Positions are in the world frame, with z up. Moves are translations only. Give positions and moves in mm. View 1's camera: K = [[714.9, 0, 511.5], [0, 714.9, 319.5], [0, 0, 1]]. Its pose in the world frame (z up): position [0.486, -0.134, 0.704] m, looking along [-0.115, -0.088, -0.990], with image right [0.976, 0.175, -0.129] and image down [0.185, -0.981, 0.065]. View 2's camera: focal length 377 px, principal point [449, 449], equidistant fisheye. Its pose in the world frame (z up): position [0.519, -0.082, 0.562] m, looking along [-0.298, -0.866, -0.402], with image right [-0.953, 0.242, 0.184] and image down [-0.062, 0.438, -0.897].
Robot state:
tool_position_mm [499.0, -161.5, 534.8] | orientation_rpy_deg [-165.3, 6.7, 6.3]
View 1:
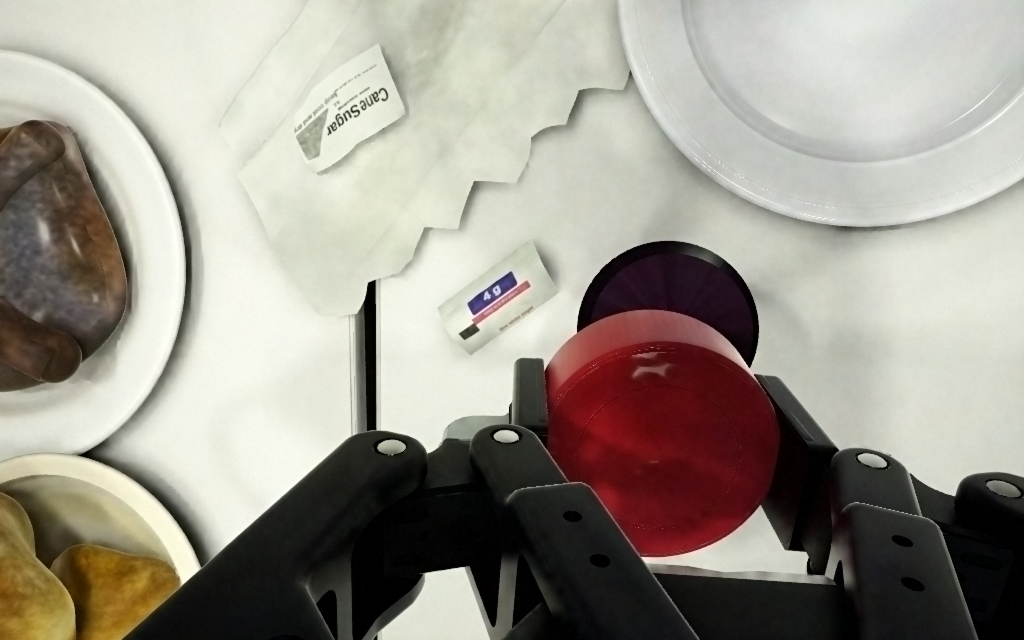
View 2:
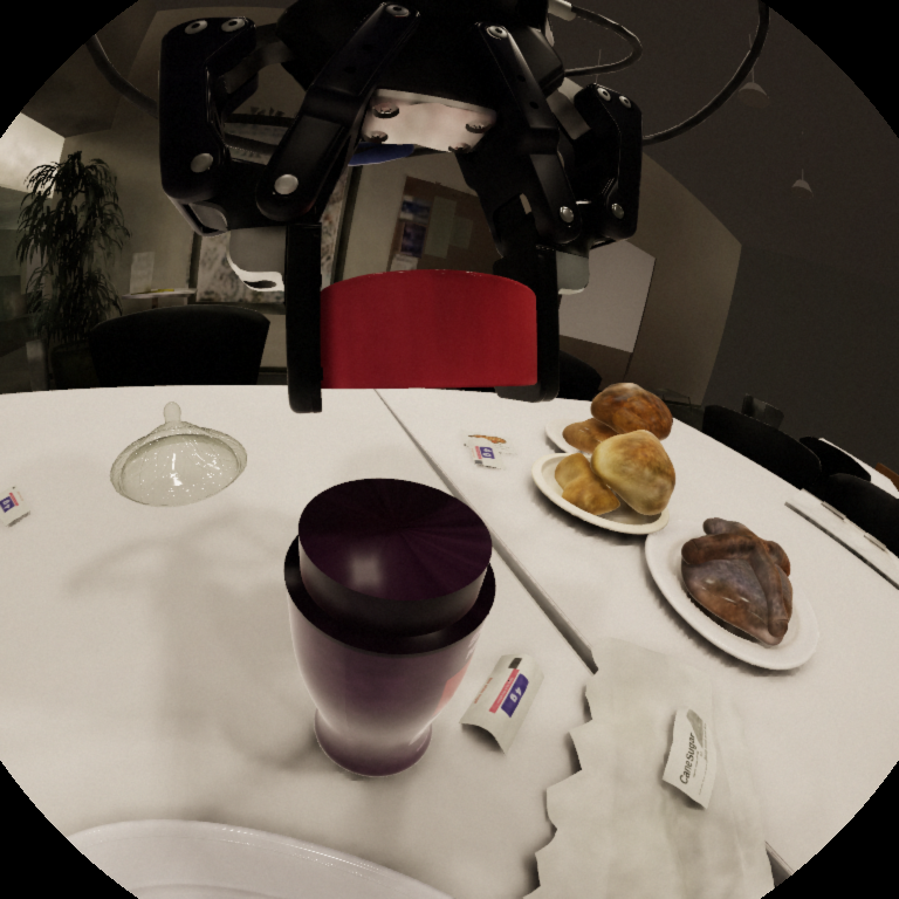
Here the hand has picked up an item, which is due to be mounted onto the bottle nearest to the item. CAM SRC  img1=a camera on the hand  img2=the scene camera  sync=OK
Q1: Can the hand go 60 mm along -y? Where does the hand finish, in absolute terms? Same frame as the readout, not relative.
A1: [499.0, -221.5, 534.8]
